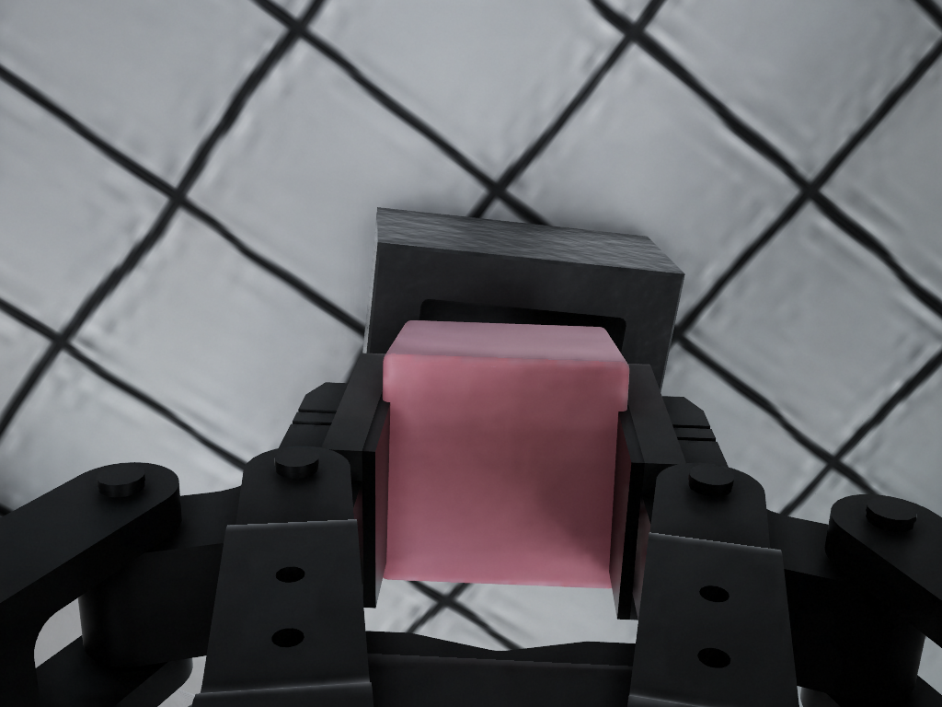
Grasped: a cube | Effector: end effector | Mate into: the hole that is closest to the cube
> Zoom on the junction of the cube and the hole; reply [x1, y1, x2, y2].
[300, 160, 770, 630]
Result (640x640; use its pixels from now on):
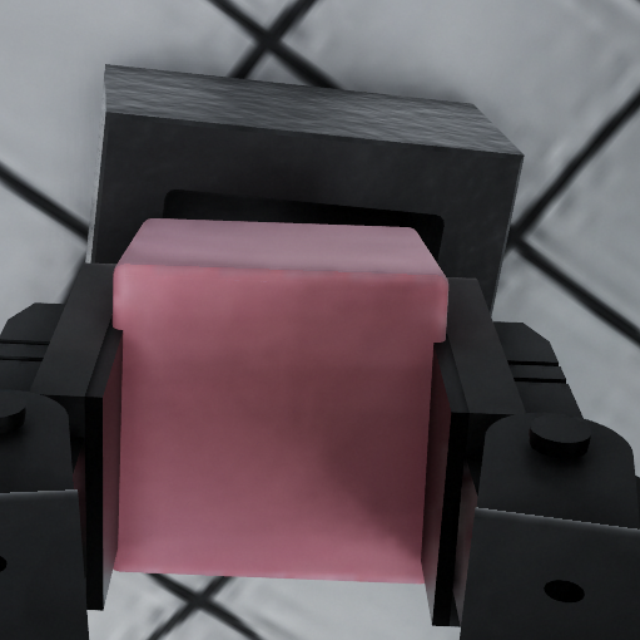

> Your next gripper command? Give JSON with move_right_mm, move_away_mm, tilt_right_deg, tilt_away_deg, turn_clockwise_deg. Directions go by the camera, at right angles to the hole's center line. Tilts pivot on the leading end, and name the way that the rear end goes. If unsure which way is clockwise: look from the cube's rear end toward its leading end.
{"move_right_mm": 2.3, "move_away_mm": 2.9, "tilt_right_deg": 3, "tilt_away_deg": 12, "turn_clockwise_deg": 5}

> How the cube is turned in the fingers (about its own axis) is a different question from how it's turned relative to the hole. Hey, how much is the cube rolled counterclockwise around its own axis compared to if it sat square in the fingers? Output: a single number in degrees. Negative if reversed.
0

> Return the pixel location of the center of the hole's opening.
[288, 330]

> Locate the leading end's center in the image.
[275, 351]

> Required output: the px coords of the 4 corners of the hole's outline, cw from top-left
[165, 188], [446, 215], [400, 459], [136, 440]

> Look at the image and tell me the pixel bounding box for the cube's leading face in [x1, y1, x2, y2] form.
[137, 216, 418, 483]

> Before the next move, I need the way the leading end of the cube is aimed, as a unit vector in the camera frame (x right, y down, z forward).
[0.03, -0.17, 0.98]

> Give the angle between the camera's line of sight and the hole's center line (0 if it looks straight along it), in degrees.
24°

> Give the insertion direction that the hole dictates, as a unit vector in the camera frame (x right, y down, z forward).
[-0.09, -0.35, 0.93]

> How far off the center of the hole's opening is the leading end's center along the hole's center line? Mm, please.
12 mm

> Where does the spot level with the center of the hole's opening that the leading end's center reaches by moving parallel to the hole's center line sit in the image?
[265, 315]

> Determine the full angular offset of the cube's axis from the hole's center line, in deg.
12°
